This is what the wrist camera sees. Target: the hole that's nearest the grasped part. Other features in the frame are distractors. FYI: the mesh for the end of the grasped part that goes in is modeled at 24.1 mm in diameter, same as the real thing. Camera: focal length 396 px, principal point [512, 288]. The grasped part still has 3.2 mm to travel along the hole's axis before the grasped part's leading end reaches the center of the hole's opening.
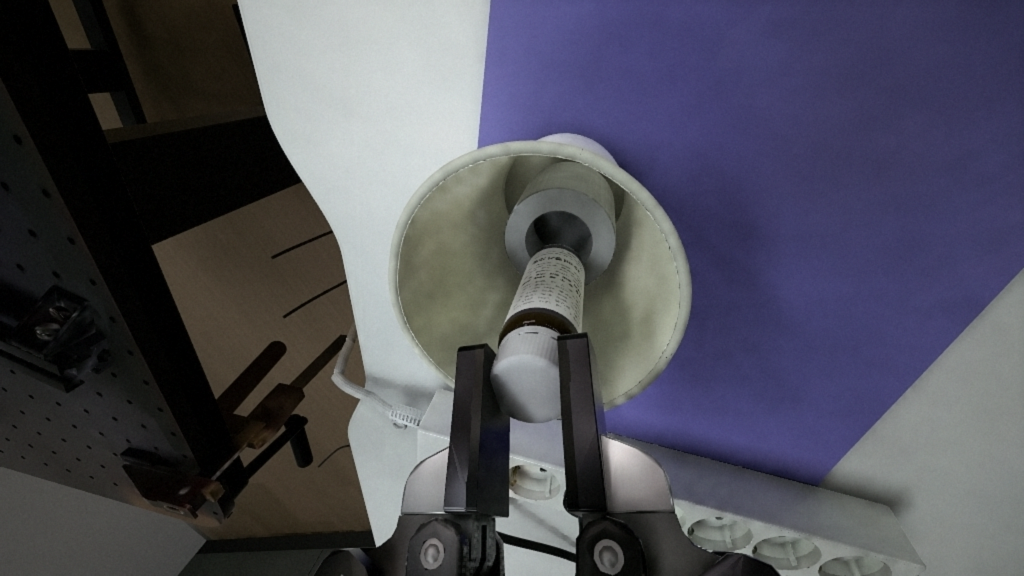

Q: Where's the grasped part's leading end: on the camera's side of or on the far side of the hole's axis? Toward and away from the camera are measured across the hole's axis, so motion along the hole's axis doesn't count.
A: Far side
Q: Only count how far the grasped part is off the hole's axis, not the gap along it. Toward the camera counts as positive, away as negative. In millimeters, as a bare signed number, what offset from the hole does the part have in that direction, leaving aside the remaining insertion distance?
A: -10.6
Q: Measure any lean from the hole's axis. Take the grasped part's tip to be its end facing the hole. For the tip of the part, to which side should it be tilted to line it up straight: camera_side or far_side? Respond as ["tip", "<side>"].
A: ["tip", "camera_side"]
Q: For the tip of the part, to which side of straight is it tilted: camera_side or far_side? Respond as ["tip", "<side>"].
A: ["tip", "far_side"]
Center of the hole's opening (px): [558, 243]
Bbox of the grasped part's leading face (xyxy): [528, 242, 584, 294]
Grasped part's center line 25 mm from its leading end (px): [549, 295]
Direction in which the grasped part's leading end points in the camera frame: [0.19, -0.42, 0.89]
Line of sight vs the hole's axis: 24°
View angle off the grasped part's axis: 23°
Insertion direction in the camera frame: [0.20, -0.50, 0.84]
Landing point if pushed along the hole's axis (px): [557, 266]
